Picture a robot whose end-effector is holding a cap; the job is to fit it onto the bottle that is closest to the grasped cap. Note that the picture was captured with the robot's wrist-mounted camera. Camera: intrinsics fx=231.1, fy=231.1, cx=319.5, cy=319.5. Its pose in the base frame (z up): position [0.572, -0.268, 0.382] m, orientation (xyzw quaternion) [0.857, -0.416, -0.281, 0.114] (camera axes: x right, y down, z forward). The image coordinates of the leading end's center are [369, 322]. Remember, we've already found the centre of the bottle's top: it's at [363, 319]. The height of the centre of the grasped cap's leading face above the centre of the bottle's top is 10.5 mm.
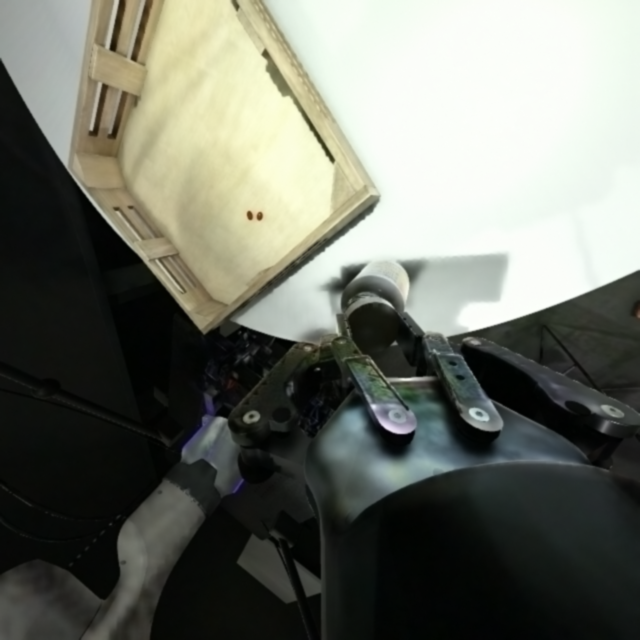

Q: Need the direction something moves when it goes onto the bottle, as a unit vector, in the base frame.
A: [0.00, 0.00, -1.00]
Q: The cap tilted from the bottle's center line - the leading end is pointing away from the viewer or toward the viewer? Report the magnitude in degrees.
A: Away, 11°
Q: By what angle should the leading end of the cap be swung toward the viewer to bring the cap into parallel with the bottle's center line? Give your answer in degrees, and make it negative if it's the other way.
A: 11
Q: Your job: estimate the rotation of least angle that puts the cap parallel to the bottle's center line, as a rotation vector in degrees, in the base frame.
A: [-18, -16, 0]
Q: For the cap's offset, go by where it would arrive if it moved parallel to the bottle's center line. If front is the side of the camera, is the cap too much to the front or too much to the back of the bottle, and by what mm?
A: Too much to the front, 5.7 mm.
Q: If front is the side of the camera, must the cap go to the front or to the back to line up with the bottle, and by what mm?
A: To the back, 5.7 mm.
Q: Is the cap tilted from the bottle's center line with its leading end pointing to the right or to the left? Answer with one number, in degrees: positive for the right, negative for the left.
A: -21
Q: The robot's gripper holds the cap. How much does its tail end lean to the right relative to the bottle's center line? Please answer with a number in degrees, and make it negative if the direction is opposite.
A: 21
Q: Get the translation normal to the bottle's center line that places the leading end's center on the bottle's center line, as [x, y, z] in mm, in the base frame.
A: [-6.7, 3.2, 0.0]
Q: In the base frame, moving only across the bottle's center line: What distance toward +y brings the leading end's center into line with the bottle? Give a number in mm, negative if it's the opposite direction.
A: 3.2
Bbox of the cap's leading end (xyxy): [342, 296, 396, 345]
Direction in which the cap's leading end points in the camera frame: [-0.01, -0.41, 0.91]
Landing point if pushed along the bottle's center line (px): [372, 316]
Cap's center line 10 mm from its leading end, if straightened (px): [366, 328]
